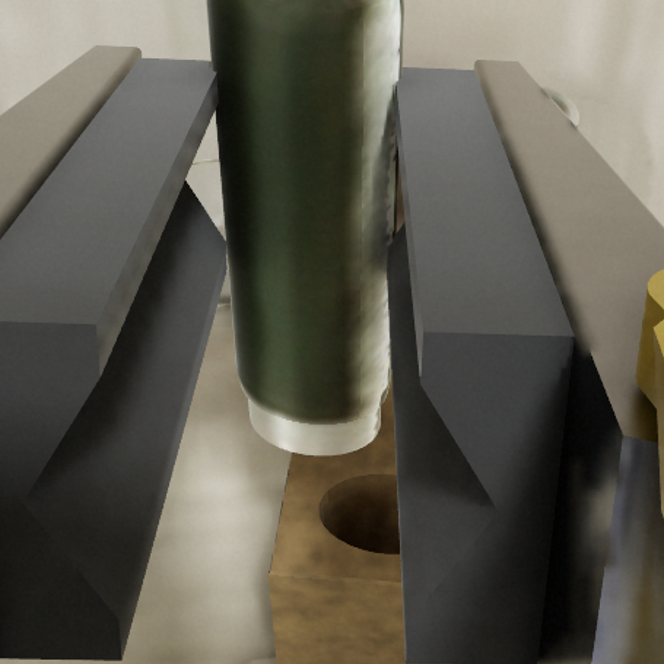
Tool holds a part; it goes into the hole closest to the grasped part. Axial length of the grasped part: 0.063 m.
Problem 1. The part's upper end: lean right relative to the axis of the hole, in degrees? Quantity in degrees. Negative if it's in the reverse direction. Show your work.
Bottom at [315, 419]
30 mm back along its center line: [309, 205]
If it were straight, that would be at [307, 213]
The difference has a component of 1.9 px right
At about 10.17 px/mm, that's 1.9 / 10.17 = 0.2 mm
Its upper end leans asin(0.2 / 30) = 0° that way
Answer: 0

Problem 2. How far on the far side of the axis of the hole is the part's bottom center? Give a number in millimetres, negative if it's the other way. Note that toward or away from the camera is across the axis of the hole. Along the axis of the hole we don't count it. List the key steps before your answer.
Bottom at [315, 419], hole at [385, 513]
Gap along the axis ≈ 25.7 mm
Pushed straight in, it lands at [320, 551]
Its miss has a component of 38.0 px toward the camera
Scale that way ≈ 5.96 px/mm
Offset = 38.0 / 5.96 = 6.4 mm
Answer: -6.4

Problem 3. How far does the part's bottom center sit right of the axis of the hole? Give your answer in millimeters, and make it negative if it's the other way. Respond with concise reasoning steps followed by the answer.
Bottom at [315, 419], hole at [385, 513]
Gap along the axis ≈ 25.7 mm
Pushed straight in, it lands at [320, 551]
Its miss has a component of 65.7 px left
Scale that way ≈ 7.51 px/mm
Offset = 65.7 / 7.51 = 8.7 mm
Answer: -8.7

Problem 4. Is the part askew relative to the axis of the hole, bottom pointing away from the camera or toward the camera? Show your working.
If it were straight, the part would be seen about 42° from end-on
It's seen about 45° from end-on
Its upper end leans 45 - 42 = 3° away from the camera, so its bottom points toward the camera
Answer: toward
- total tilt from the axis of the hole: 2°
